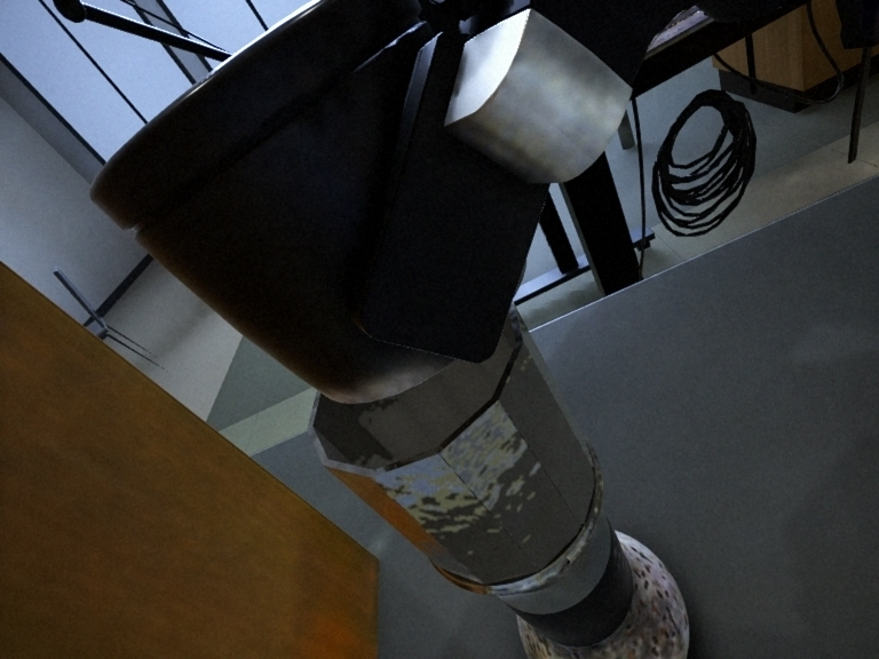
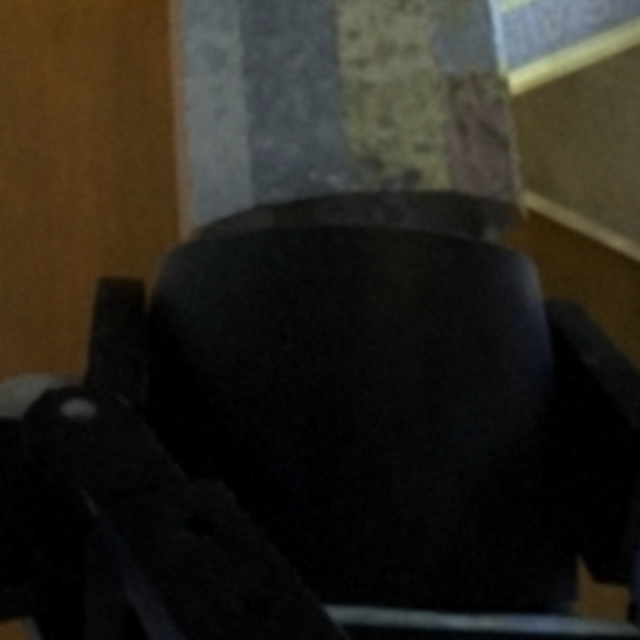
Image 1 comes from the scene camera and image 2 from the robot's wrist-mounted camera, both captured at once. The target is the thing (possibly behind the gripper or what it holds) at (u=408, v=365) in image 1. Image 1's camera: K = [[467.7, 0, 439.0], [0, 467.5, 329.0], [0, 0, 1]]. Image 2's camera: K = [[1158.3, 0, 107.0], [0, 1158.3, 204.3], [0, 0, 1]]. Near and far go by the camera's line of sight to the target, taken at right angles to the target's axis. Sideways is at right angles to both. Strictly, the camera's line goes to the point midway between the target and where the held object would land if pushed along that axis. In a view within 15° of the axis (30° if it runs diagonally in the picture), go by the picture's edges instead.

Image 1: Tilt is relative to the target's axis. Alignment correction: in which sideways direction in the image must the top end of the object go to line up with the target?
Right
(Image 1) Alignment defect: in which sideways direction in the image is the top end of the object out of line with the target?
Left
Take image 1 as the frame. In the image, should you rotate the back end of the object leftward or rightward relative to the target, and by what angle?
Rightward, 2°
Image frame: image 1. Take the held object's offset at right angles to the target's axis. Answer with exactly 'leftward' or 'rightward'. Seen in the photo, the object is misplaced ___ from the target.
rightward
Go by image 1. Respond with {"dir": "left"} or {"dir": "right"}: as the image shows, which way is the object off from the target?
{"dir": "right"}
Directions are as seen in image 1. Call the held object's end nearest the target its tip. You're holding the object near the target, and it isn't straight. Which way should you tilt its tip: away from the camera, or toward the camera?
away
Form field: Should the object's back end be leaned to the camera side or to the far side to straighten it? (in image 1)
The back end should be leaned 5° to the camera side.
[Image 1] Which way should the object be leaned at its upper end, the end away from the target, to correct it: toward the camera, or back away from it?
Toward the camera
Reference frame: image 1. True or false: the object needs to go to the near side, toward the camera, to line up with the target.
True
